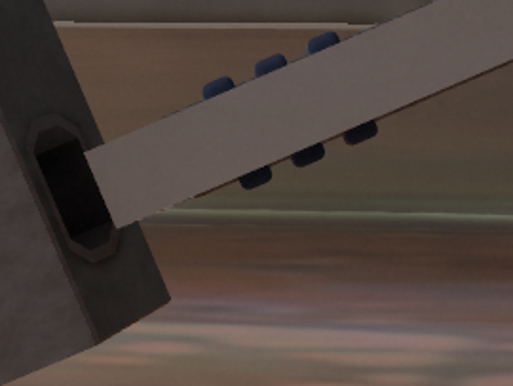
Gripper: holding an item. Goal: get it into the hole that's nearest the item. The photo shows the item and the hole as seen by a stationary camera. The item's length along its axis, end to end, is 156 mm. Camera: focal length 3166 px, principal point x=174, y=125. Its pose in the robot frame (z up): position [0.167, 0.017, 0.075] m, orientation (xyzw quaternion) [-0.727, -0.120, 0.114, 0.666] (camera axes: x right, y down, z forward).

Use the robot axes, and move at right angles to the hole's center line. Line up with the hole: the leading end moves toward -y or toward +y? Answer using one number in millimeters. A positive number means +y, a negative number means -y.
0.4

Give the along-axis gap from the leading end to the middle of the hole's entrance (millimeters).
3.3

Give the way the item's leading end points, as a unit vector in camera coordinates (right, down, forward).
[-0.92, 0.39, 0.00]

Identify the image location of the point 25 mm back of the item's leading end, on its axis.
x=289, y=111

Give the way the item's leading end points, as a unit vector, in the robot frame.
[-0.86, -0.33, -0.39]

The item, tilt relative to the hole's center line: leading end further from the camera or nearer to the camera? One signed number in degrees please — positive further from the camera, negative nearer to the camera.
-14

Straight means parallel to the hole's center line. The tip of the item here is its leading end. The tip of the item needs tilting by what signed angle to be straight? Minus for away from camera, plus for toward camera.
-14°

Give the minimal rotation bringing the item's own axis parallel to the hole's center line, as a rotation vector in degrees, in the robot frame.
[5, 1, -13]

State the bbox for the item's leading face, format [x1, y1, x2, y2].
[83, 152, 120, 229]

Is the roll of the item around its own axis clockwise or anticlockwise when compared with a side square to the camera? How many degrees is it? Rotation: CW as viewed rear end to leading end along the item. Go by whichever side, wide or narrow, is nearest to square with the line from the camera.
1° clockwise

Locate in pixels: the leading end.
x=102, y=191

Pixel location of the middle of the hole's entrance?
x=74, y=187

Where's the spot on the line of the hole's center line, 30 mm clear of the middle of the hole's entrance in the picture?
x=292, y=92

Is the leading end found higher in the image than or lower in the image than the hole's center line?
lower

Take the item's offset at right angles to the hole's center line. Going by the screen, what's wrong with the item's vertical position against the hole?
It's low

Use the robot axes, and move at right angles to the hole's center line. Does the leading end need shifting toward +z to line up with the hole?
yes

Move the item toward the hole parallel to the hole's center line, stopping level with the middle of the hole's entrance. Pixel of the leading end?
x=79, y=201

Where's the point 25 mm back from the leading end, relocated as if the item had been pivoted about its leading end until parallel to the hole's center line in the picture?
x=285, y=112

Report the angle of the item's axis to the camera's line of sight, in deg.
88
